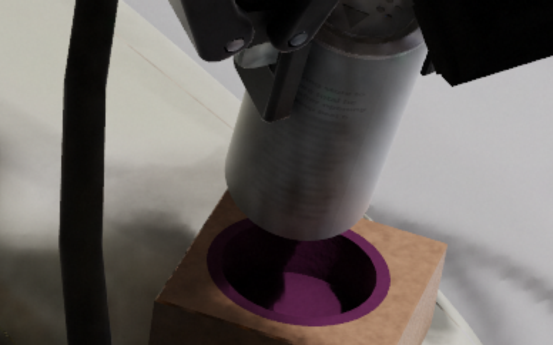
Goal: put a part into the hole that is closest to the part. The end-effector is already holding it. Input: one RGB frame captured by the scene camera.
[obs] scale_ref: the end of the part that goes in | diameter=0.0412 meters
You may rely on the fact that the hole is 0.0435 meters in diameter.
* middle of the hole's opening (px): (298, 268)
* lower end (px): (299, 176)
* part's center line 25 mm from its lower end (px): (316, 125)
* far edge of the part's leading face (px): (312, 115)
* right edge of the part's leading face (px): (373, 192)
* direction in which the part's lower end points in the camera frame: [-0.20, 0.50, 0.84]
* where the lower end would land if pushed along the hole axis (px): (286, 255)
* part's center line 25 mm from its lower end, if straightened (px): (312, 100)

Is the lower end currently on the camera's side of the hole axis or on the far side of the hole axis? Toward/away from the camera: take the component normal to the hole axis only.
far side

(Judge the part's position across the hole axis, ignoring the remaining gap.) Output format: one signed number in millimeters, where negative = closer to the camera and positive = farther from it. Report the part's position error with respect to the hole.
4.8

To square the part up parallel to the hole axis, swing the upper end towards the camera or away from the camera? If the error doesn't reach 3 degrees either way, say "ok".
away

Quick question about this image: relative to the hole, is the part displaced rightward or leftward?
It's displaced leftward.

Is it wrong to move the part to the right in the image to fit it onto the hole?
No

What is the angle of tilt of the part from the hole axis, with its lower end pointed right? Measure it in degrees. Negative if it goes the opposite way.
-5.1

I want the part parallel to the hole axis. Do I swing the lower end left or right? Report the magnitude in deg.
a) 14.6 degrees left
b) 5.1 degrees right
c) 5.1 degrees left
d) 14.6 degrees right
b
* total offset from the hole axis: 6.3 mm
